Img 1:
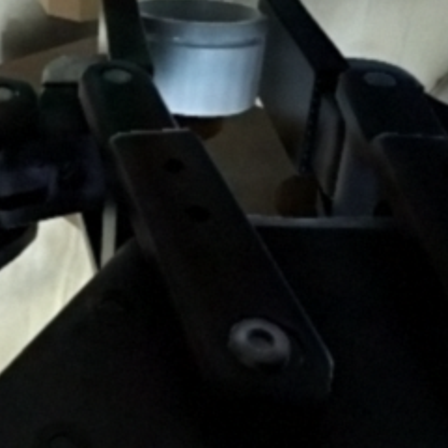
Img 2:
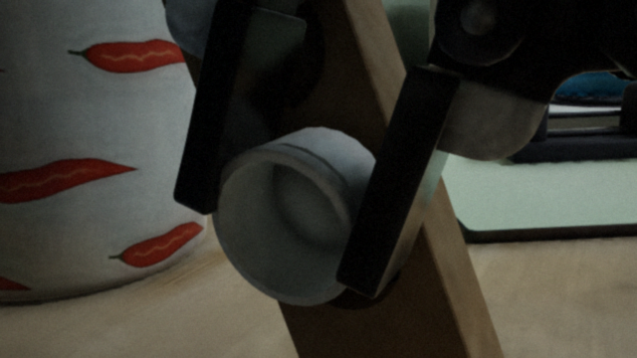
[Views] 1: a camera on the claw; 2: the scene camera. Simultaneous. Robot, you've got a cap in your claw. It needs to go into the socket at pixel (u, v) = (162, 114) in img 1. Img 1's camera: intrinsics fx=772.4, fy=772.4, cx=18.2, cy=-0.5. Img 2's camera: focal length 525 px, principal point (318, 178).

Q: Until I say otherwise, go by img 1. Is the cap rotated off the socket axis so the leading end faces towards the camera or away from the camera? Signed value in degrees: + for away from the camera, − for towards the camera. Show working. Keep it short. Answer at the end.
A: If it were straight, the cap would be seen about 64° from end-on
It's seen about 72° from end-on
Its back end leans 72 - 64 = 8° away from the camera, so its leading end points towards the camera
=> -8
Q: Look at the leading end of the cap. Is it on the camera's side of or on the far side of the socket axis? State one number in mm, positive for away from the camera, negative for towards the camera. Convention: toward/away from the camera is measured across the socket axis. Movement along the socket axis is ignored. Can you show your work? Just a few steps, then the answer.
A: Img 1: leading end at (189, 97), socket at (162, 114)
Img 2: leading end at (329, 190), socket at (340, 252)
Let g be the gap along the axis, d the offset away from img 1's camera, and s the offset to the right in img 1
s ≈ 6.0 mm
In img 1 it looks 4.1 mm out along the axis: 0.89 g + 0.45 d - 0.01 s = 4.1
In img 2 it looks -7.0 mm out along the axis: 0.52 g + 0.83 d + 0.21 s = -7.0
Solving: g = 14.2 mm, d = -18.9 mm
=> -18.9
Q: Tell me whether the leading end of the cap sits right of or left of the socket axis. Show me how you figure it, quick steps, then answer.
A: Leading end at (189, 97), socket at (162, 114)
Gap along the axis ≈ 14.5 mm
Pushed straight in, it lands at (185, 156)
Its miss has a component of 26.0 px right
Scale that way ≈ 4.35 px/mm
Offset = 26.0 / 4.35 = 6.0 mm
=> Right
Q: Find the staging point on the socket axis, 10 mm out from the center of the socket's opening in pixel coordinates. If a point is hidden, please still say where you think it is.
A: (164, 77)
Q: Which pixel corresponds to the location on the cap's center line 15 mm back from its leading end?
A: (194, 30)
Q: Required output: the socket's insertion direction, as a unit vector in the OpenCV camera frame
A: [0.01, 0.95, 0.33]
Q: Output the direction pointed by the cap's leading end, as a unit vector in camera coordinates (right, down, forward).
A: [-0.02, 0.98, 0.19]
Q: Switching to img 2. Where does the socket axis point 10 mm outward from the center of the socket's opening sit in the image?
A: (323, 268)
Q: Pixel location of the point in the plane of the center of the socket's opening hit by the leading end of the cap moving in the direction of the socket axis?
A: (354, 174)
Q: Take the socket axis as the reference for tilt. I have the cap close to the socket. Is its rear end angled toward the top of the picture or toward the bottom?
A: Bottom
